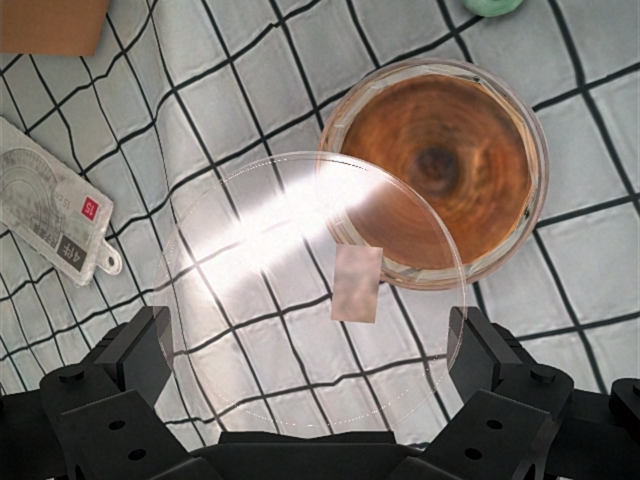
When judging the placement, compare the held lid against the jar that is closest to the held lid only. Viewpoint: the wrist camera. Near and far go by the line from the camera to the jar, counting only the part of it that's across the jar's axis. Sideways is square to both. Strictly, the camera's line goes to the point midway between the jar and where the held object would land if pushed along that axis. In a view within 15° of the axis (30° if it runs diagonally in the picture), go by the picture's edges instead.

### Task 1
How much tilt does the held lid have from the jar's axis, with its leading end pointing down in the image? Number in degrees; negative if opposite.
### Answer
-14
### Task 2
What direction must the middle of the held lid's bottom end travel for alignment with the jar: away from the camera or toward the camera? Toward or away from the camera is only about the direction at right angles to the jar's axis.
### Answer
toward
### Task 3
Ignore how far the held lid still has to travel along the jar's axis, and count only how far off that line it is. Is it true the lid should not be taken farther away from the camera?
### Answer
Yes
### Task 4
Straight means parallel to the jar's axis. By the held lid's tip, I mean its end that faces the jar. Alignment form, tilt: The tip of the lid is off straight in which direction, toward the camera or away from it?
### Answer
The tip is off straight by 23° away from the camera.
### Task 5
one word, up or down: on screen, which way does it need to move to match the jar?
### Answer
up
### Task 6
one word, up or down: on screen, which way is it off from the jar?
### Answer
down
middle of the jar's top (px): [417, 180]
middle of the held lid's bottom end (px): [311, 298]
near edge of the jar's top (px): [529, 113]
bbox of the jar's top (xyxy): [314, 57, 545, 291]
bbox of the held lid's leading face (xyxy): [165, 151, 455, 426]
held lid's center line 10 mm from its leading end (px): [310, 311]
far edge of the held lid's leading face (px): [198, 376]
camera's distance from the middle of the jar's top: 18.0 cm
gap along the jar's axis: 51.9 mm
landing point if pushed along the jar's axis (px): [372, 256]
